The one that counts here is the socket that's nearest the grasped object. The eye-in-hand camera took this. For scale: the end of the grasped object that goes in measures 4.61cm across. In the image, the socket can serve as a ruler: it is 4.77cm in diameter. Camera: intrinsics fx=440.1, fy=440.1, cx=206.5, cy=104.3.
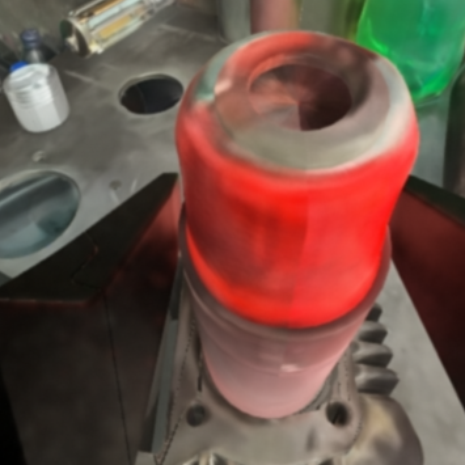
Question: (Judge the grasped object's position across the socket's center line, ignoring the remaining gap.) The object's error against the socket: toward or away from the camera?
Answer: Toward
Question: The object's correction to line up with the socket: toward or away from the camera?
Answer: Away
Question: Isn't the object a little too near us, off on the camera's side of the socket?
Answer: Yes
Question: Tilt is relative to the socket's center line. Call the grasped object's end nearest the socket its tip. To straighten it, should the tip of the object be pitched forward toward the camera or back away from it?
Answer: The tip should be pitched forward toward the camera.
